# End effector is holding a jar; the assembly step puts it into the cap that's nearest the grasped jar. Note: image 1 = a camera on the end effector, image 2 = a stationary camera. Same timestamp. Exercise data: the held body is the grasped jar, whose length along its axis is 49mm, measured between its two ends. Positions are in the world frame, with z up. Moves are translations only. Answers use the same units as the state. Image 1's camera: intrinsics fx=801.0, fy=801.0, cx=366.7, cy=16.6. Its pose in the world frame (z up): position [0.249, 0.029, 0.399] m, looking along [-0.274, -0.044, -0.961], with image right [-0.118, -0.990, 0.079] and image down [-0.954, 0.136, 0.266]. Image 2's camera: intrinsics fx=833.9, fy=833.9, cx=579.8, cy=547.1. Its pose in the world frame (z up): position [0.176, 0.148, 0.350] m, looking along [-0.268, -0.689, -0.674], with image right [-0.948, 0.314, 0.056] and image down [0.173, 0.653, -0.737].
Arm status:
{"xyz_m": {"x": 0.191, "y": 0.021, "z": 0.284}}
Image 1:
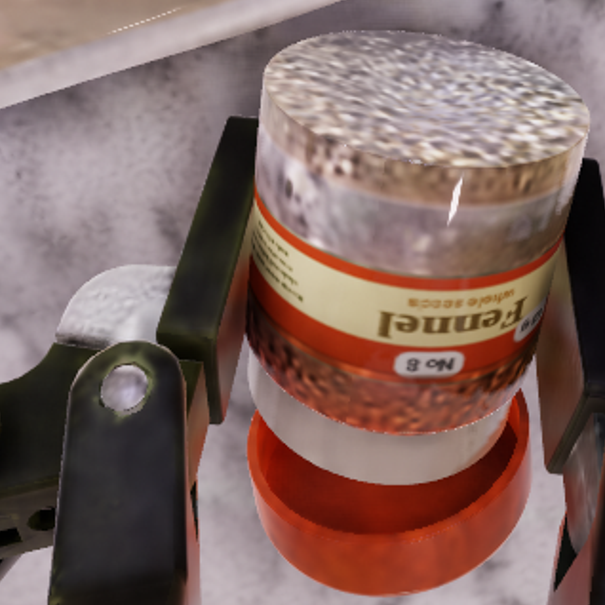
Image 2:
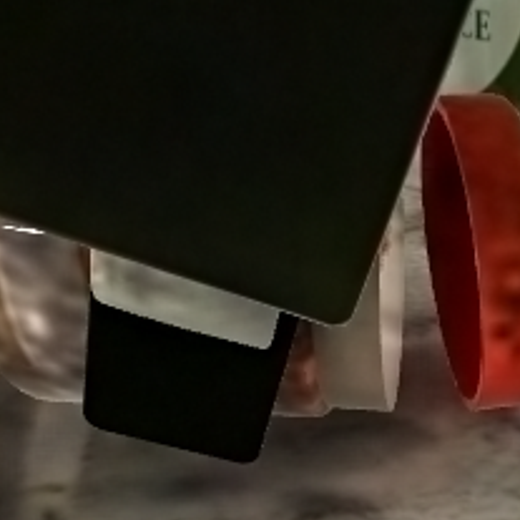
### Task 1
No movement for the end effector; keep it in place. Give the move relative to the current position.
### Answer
{"x": 0.000, "y": 0.000, "z": 0.000}
